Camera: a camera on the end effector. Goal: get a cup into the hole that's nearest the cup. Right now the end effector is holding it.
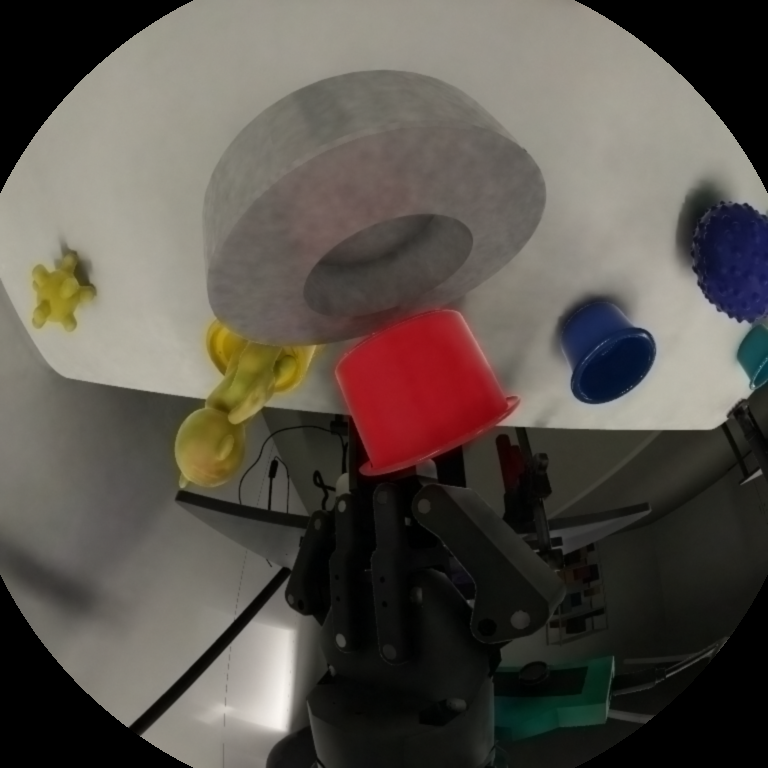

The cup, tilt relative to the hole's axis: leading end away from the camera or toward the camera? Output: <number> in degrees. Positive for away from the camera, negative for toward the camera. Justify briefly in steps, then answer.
If it were straight, the cup would be seen about 76° from end-on
It's seen about 77° from end-on
Its back end leans 77 - 76 = 1° away from the camera, so its leading end points toward the camera
Answer: -1

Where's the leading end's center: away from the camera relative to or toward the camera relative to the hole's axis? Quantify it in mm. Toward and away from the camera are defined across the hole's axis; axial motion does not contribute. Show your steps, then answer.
Leading end at (397, 341), hole at (391, 274)
Gap along the axis ≈ 15.5 mm
Pushed straight in, it lands at (384, 308)
Its miss has a component of 28.3 px away from the camera
Scale that way ≈ 1.04 px/mm
Offset = 28.3 / 1.04 = 27.2 mm
Answer: 27.2 mm away

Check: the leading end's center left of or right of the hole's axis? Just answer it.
Left

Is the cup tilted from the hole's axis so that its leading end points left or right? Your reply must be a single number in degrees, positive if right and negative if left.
-4
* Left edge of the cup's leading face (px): (338, 369)
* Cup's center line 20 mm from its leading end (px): (417, 385)
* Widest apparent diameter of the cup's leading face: 133 px
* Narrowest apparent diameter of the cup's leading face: 31 px
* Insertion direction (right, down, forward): [-0.34, -0.93, 0.13]
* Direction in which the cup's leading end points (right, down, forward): [-0.41, -0.90, 0.11]
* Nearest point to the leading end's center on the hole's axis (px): (408, 314)
